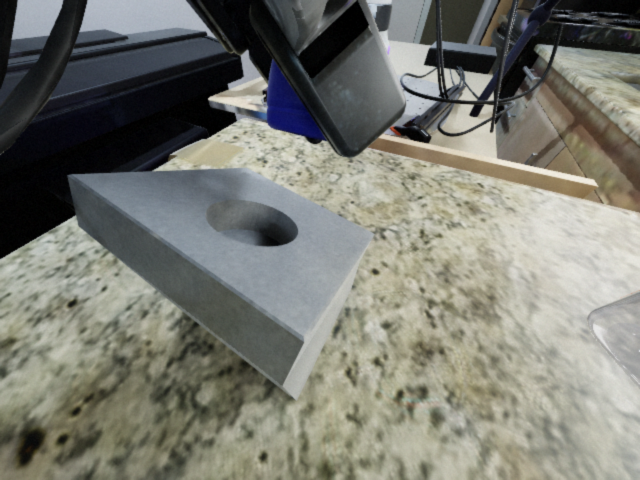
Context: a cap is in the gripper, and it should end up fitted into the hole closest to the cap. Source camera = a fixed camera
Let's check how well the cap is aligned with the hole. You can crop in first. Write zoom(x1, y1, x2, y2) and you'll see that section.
zoom(160, 60, 420, 320)
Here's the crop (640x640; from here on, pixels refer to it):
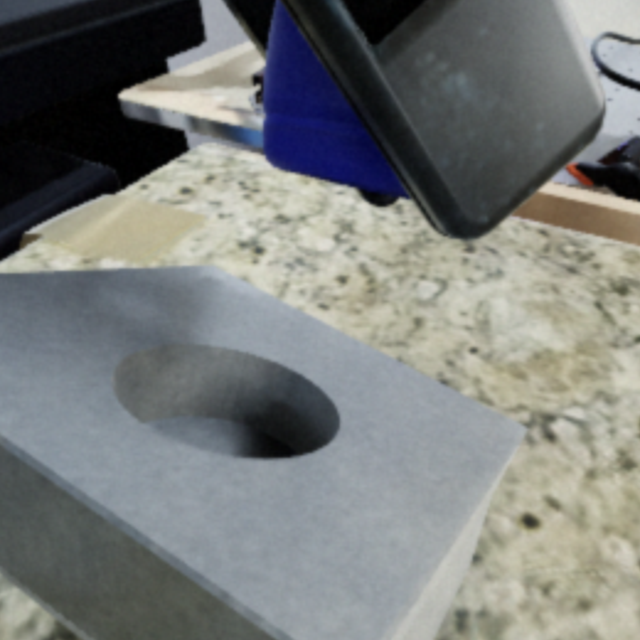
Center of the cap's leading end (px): x=370, y=190
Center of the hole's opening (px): x=234, y=394
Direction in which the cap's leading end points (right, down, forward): [-0.20, 0.90, 0.40]
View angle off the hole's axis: 62°
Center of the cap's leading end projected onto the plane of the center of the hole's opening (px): x=311, y=384
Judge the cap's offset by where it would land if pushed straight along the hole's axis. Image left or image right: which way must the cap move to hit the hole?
Image left
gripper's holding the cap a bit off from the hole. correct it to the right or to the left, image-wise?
to the left
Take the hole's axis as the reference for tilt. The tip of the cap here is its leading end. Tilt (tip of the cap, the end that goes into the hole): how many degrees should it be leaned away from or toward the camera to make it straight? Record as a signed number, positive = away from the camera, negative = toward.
6°
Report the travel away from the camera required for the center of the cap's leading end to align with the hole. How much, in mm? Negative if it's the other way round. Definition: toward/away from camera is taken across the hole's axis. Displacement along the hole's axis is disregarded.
-10.9
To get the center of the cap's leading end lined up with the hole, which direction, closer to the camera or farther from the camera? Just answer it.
Closer
